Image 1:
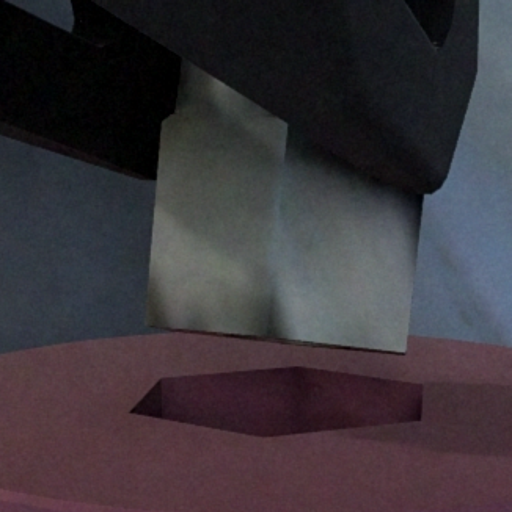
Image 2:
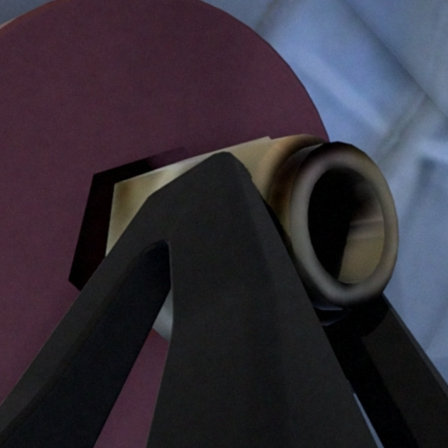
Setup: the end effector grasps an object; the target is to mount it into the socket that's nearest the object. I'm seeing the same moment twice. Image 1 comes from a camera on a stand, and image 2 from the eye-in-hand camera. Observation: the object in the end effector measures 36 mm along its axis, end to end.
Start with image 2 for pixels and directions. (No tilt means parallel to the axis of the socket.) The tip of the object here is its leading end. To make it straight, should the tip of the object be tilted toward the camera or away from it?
The tip should be tilted 5° away from the camera.
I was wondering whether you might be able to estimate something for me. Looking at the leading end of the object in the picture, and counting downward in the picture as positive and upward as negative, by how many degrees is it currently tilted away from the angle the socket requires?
+12°
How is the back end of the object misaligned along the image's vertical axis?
Tilted up
